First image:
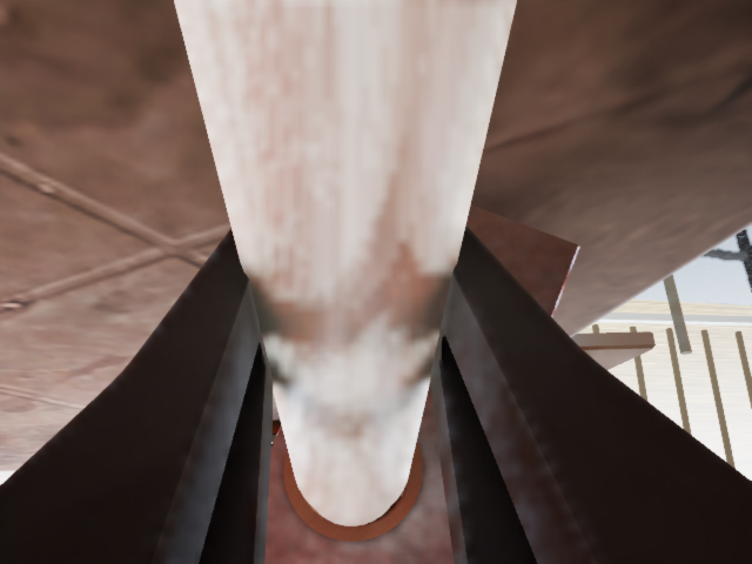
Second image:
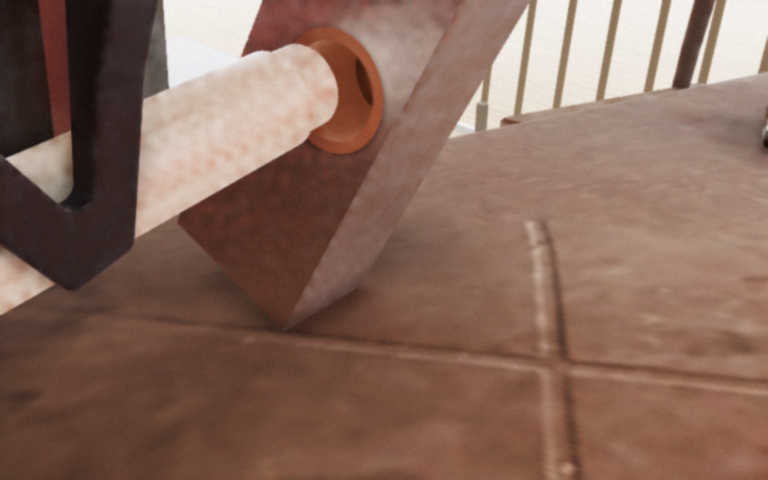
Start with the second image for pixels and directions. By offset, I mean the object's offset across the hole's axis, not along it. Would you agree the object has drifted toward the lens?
Yes

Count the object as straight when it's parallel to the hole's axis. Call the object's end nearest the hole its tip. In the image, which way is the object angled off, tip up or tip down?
Tip up

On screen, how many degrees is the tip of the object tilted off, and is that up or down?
8°, up

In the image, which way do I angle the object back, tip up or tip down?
Tip down

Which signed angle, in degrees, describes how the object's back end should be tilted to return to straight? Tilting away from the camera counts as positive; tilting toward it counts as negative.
-7°

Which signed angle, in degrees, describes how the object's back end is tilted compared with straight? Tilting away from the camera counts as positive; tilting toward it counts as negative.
+7°

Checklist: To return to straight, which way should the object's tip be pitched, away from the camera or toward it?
The tip should be pitched 7° away from the camera.

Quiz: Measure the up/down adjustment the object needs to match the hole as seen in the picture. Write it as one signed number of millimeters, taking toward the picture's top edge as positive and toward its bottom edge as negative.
-3.3 mm
